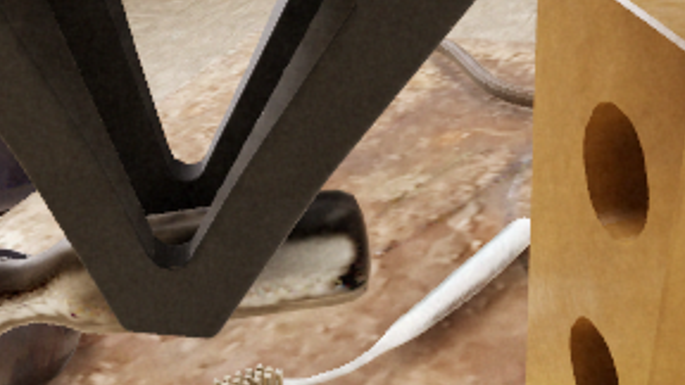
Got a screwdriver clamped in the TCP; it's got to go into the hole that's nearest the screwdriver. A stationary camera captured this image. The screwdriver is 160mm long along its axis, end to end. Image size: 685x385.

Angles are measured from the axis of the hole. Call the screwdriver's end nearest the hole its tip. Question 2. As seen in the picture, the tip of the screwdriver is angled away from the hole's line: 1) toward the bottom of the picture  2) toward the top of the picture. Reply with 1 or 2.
1
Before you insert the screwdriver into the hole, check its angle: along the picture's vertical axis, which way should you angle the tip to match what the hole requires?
Up
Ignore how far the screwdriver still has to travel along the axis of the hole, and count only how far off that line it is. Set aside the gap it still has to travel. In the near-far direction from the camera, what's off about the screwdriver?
It's too far from the camera.
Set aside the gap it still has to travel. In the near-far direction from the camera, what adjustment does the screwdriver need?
Move it nearer the camera.
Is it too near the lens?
No
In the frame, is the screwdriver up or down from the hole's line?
It's down from the line in the frame.
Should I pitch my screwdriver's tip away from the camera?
Yes.
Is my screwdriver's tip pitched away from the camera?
No.
